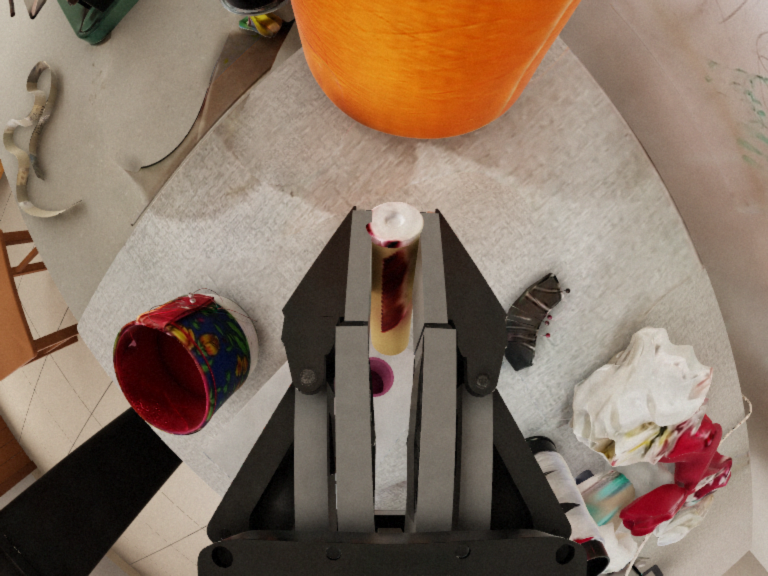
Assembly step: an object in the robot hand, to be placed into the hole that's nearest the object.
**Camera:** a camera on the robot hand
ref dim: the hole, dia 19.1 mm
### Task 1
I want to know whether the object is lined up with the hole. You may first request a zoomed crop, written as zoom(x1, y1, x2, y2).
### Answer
zoom(300, 220, 530, 450)
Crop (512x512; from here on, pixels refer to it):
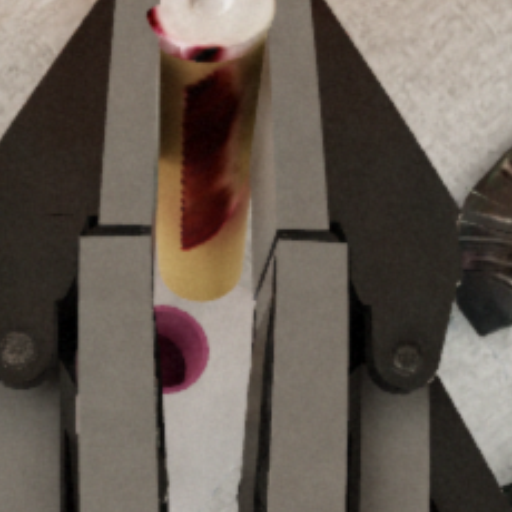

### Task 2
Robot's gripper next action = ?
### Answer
Swing the object's rear end 13 deg to the right and 8 deg toward the bottom of the picture, pivoting on its leading end. Move the object 8.0 mm toward the bottom of the picture. Then guide it straight in.

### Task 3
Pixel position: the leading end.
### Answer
(200, 265)

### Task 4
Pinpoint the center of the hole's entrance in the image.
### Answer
(164, 348)

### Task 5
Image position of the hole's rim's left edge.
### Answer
(124, 346)

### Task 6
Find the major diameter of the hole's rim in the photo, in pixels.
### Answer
79 px

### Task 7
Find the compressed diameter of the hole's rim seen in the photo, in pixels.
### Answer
75 px

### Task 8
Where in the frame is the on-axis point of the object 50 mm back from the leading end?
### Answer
(206, 103)

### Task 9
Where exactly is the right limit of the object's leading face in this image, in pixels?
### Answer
(242, 264)

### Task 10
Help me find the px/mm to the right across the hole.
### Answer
4.1

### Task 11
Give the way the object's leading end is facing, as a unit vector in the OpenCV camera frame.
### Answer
[0.00, 0.61, 0.79]

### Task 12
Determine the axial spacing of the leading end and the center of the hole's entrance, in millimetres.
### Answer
35.3 mm

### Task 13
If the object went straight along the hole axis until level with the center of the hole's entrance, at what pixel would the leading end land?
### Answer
(165, 317)

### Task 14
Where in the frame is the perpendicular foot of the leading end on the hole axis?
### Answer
(199, 302)
